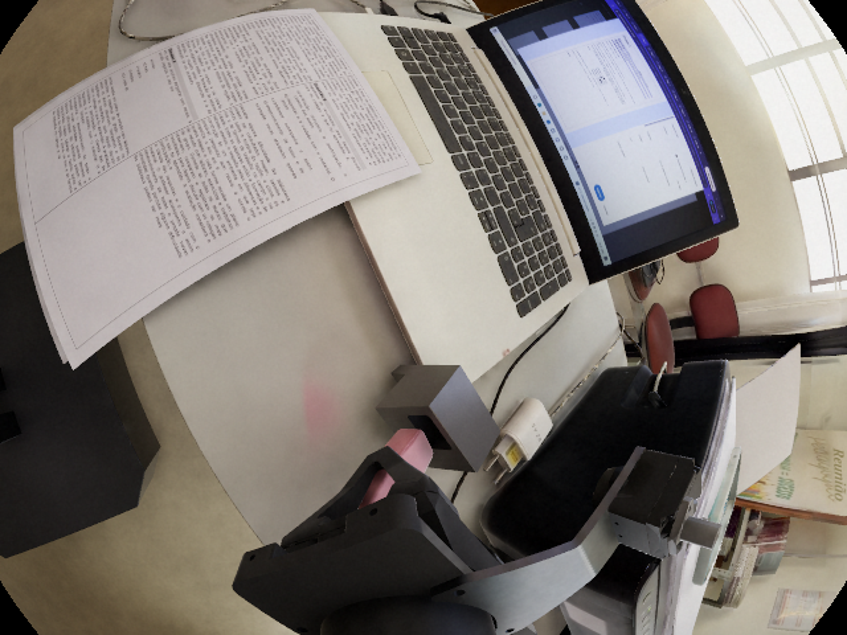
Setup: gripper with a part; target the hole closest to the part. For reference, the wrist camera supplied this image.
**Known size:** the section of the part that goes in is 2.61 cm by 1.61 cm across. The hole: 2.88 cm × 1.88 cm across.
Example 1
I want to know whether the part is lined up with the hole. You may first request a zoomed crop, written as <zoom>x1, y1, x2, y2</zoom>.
<zoom>350, 400, 490, 540</zoom>
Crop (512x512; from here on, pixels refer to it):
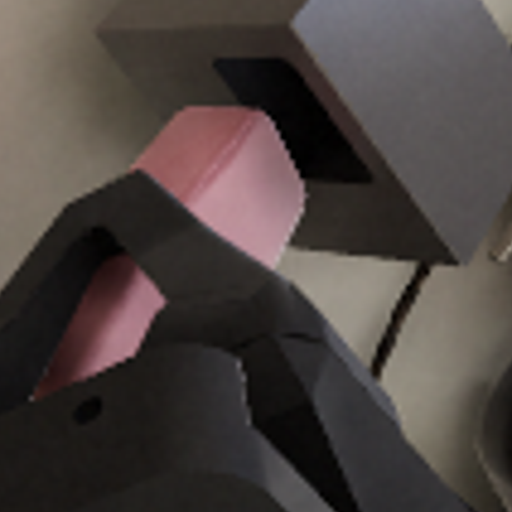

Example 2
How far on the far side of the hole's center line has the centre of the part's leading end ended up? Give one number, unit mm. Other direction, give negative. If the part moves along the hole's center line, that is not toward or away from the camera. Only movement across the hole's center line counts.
8.0
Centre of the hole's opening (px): [293, 122]

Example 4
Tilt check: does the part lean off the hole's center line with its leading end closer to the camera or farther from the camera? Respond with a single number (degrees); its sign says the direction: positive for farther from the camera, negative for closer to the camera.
7

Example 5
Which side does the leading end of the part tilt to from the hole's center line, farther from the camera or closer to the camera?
Farther
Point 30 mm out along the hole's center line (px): [186, 263]
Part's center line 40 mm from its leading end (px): [129, 332]
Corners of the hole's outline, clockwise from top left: [207, 58], [287, 56], [380, 185], [298, 180]

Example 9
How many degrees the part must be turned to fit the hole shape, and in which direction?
10° counterclockwise

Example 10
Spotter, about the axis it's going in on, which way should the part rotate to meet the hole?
Counterclockwise

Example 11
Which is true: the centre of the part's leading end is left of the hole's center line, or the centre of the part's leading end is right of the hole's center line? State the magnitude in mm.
Left, 3.4 mm

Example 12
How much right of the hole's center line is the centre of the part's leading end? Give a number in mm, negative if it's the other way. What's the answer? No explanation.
-3.4
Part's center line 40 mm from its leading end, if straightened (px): [104, 329]

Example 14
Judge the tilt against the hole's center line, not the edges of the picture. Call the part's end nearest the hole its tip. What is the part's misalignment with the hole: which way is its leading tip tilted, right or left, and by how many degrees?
Left, 4 degrees
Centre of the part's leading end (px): [250, 144]
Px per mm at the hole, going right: 6.3
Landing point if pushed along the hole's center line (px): [262, 128]
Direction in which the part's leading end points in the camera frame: [0.43, -0.47, 0.77]
